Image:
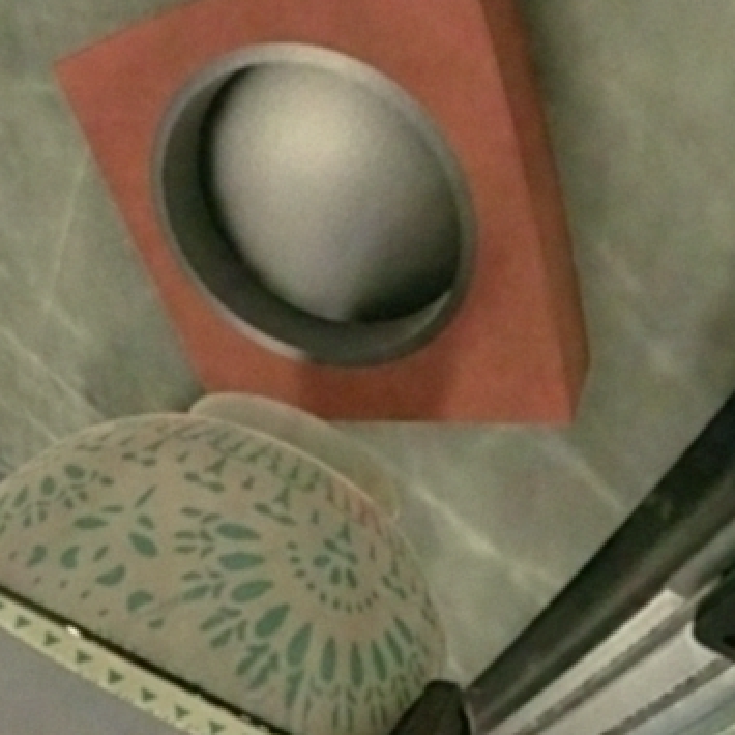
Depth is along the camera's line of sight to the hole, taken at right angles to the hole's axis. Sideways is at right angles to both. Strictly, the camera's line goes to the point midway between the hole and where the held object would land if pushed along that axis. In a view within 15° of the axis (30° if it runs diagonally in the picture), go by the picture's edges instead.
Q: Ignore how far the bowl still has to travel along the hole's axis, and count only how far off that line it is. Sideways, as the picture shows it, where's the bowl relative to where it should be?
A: Too far right
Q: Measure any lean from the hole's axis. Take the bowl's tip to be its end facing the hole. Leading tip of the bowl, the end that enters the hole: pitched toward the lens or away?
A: Toward the lens
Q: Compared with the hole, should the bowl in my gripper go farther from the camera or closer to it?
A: It should go closer to the camera.
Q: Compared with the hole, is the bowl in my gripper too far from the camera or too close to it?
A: It's too far from the camera.
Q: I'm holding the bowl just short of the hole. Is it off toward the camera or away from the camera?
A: It's off away from the camera.
